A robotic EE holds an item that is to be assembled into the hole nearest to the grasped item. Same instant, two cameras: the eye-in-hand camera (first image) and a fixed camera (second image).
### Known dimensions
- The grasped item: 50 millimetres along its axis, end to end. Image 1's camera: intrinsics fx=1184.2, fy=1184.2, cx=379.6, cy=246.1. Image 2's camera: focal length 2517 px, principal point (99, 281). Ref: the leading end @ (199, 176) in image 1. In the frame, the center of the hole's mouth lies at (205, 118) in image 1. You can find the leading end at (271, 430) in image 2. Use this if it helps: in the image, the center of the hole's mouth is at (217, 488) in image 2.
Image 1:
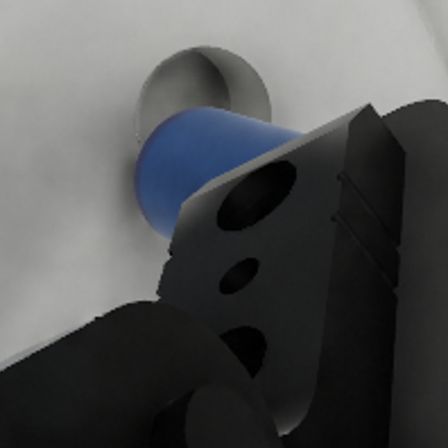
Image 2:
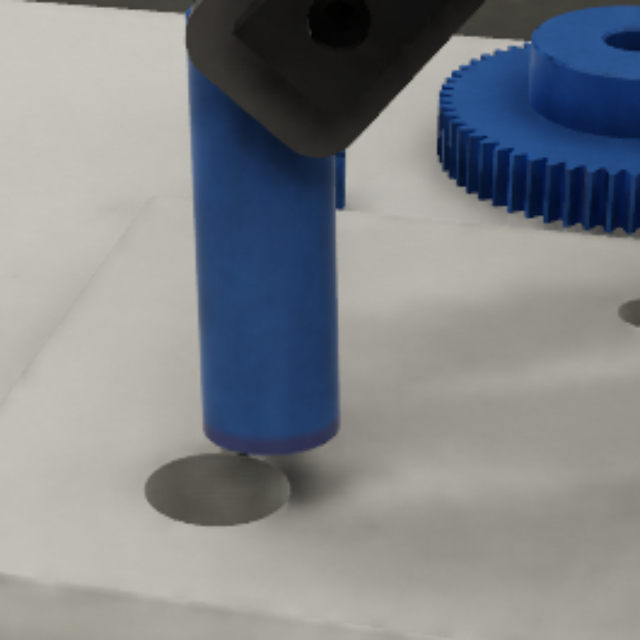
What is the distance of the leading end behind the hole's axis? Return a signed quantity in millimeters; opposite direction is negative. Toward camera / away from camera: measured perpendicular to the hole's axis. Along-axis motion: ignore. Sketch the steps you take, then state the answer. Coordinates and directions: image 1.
Image 1: leading end at (199, 176), hole at (205, 118)
Image 2: leading end at (271, 430), hole at (217, 488)
Let g be the gap along the axis, d the offset away from image 1's camera, and s the offset downward in image 1
s ≈ 6.6 mm
In image 1 it looks 0.8 mm out along the axis: 0.34 g + 0.94 d - 0.06 s = 0.8
In image 2 it looks 6.7 mm out along the axis: 0.86 g + 0.45 d + 0.23 s = 6.7
Solving: g = 6.6 mm, d = -1.1 mm
So: -1.1
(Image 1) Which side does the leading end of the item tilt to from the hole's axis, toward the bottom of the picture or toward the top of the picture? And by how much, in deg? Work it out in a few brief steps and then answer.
Leading end at (199, 176)
10 mm back along its center line: (238, 192)
If it were straight, that would be at (230, 188)
The difference has a component of 2.1 px toward the bottom of the picture
At about 9.39 px/mm, that's 2.1 / 9.39 = 0.2 mm
Its rear end leans asin(0.2 / 10) = 1° that way, so its leading end points toward the top of the picture
So: Up, 1°
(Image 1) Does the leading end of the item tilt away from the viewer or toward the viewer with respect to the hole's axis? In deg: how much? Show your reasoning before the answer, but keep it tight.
Leading end at (199, 176)
10 mm back along its center line: (238, 192)
If it were straight, that would be at (230, 188)
The difference has a component of 9.2 px away from the viewer
At about 8.76 px/mm, that's 9.2 / 8.76 = 1.1 mm
Its rear end leans asin(1.1 / 10) = 6° that way, so its leading end points toward the viewer
So: Toward, 6°
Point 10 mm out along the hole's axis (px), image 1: (235, 126)
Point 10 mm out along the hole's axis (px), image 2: (216, 412)
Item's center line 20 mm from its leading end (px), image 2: (266, 267)
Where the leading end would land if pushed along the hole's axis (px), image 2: (271, 479)
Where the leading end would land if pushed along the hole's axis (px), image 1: (180, 169)
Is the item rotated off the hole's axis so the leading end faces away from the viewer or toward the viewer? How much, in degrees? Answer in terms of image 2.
Toward, 6°
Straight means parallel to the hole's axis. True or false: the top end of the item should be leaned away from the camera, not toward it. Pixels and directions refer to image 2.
False
